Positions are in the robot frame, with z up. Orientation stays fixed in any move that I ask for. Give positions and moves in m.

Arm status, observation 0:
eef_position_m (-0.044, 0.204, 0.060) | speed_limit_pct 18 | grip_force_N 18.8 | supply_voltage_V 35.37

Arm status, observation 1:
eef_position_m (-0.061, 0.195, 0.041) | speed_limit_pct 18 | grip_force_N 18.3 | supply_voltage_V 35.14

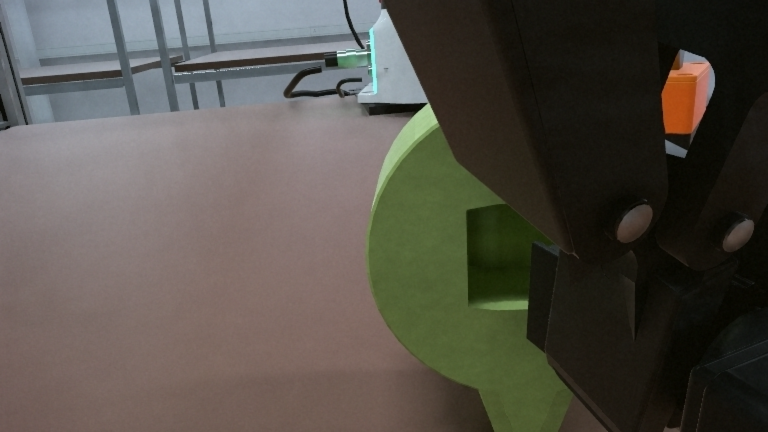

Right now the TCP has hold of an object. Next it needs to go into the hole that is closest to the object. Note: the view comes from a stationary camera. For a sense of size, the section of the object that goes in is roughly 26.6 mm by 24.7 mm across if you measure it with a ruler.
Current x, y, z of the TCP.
(-0.061, 0.195, 0.041)
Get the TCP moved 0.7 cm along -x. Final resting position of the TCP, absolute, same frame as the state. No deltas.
(-0.068, 0.195, 0.041)
